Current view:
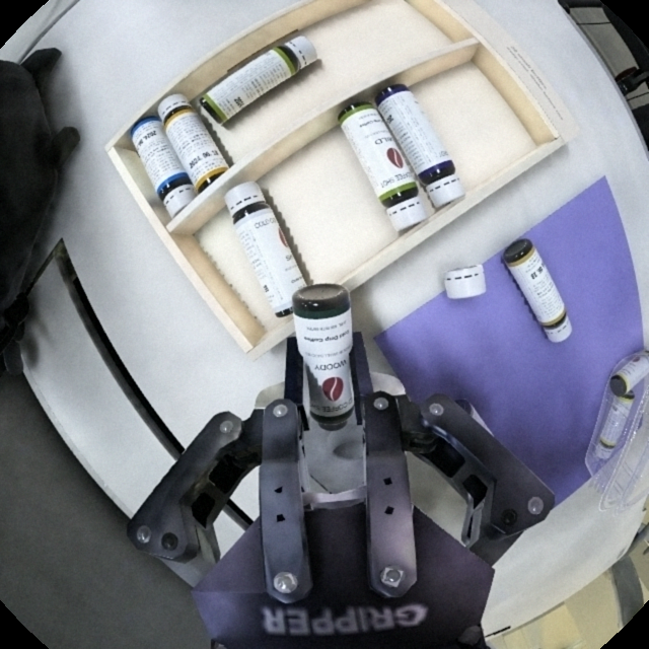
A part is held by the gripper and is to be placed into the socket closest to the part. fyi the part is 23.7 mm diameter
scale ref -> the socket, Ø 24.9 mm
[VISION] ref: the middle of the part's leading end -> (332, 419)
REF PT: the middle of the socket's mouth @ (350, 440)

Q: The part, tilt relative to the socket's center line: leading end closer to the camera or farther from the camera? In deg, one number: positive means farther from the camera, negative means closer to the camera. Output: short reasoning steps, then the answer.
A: If it were straight, the part would be seen about 43° from end-on
It's seen about 46° from end-on
Its rear end leans 46 - 43 = 3° farther from the camera, so its leading end points closer to the camera
Answer: -3
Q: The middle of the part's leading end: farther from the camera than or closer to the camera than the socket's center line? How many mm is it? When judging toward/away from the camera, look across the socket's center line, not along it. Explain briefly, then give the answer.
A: Leading end at (332, 419), socket at (350, 440)
Gap along the axis ≈ 13.2 mm
Pushed straight in, it lands at (334, 435)
Its miss has a component of 6.5 px farther from the camera
Scale that way ≈ 1.4 px/mm
Offset = 6.5 / 1.4 = 4.6 mm
Answer: 4.6 mm farther
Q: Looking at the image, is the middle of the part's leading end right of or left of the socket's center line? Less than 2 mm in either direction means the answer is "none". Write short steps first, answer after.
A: Leading end at (332, 419), socket at (350, 440)
Gap along the axis ≈ 13.2 mm
Pushed straight in, it lands at (334, 435)
Its miss has a component of 14.9 px left
Scale that way ≈ 1.84 px/mm
Offset = 14.9 / 1.84 = 8.1 mm
Answer: Left
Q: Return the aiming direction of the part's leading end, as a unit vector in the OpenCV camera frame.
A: [0.09, 0.90, 0.43]
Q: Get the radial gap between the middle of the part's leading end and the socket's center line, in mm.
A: 9.3
